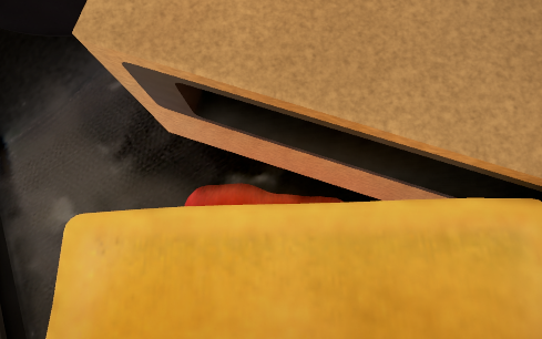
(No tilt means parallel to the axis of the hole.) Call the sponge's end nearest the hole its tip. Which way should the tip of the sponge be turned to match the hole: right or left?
Right
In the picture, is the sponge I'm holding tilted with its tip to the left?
Yes
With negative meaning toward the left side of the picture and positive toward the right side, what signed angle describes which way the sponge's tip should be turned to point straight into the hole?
+20°
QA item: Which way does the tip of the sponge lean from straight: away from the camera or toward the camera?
The tip leans 11° away from the camera.
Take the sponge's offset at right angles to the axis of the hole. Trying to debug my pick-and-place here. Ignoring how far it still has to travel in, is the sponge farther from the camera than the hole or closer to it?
Closer
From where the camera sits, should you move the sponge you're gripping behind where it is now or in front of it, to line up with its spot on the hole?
Behind
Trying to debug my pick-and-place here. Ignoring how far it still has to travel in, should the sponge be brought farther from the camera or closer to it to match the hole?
Farther
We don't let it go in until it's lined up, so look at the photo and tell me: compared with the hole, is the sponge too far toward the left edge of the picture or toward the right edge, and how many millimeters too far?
Toward the left edge, 11.7 mm
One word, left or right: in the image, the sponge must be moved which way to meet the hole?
right
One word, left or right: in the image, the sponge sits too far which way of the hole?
left
